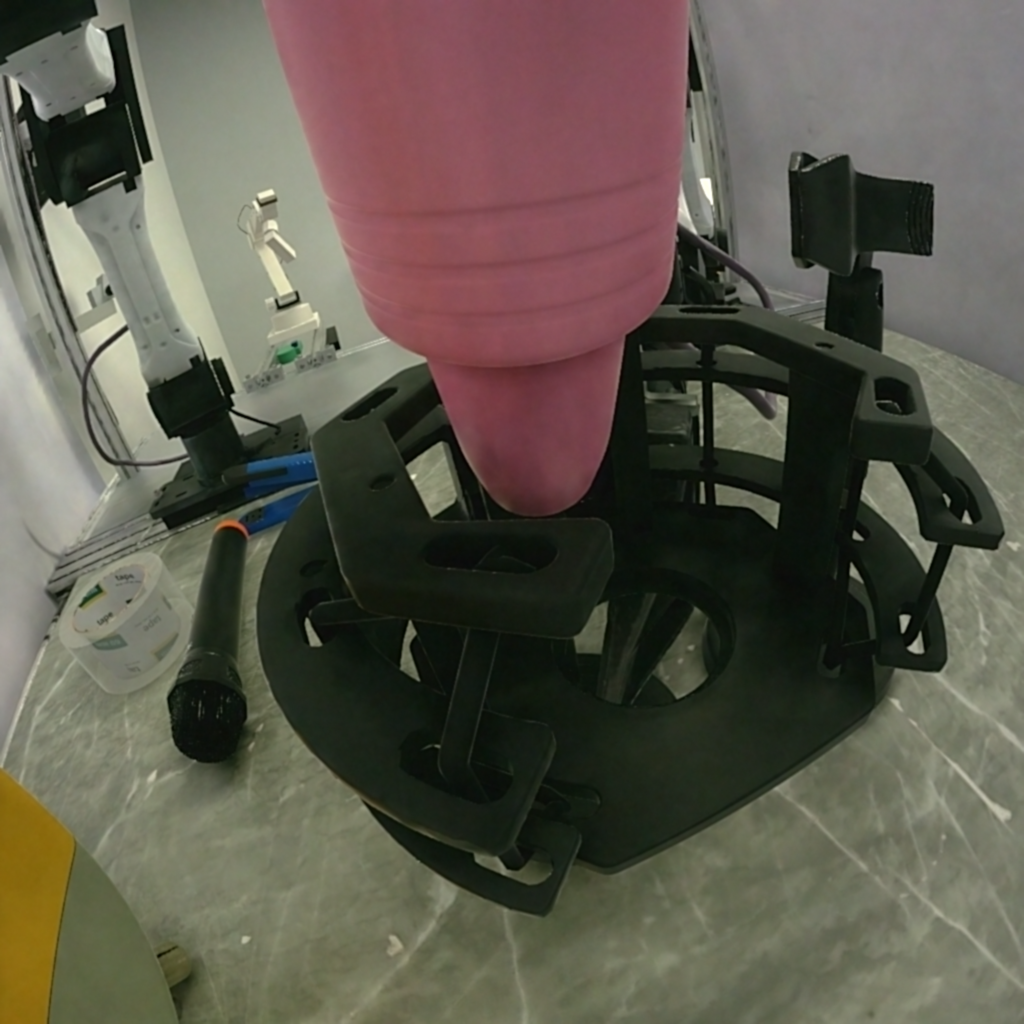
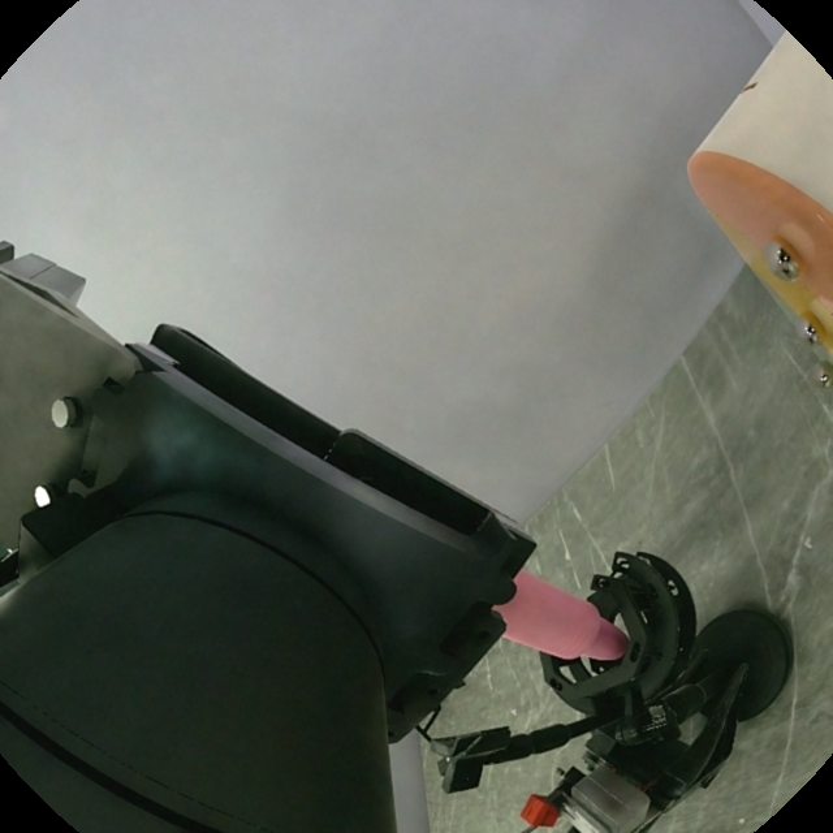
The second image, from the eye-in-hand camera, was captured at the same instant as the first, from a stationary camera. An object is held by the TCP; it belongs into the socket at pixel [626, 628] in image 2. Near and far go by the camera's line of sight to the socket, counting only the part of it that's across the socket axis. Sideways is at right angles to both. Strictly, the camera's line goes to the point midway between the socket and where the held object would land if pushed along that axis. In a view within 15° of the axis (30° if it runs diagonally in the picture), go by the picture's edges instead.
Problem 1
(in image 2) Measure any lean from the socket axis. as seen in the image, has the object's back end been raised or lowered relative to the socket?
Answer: it's been raised.
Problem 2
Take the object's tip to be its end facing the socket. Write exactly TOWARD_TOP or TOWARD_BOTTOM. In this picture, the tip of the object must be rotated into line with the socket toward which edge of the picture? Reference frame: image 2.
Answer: TOWARD_TOP
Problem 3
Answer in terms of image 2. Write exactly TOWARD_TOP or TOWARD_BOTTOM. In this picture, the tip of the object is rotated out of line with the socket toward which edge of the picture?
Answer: TOWARD_BOTTOM
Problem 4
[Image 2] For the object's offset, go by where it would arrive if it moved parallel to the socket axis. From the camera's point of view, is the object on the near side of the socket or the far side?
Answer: The near side.
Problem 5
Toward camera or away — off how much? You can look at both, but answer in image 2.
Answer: 11.9 mm toward the camera.
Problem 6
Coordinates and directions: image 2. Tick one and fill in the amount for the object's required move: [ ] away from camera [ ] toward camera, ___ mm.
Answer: Away from camera, 11.9 mm
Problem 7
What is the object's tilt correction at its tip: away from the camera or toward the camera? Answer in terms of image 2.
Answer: The tip needs 2° away from the camera.
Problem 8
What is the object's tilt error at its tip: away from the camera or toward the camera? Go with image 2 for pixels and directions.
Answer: The tip is off by 2° toward the camera.
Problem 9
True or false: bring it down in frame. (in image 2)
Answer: False
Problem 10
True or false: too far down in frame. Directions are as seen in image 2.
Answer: True
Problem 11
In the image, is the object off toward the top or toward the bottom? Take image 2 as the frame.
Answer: Bottom
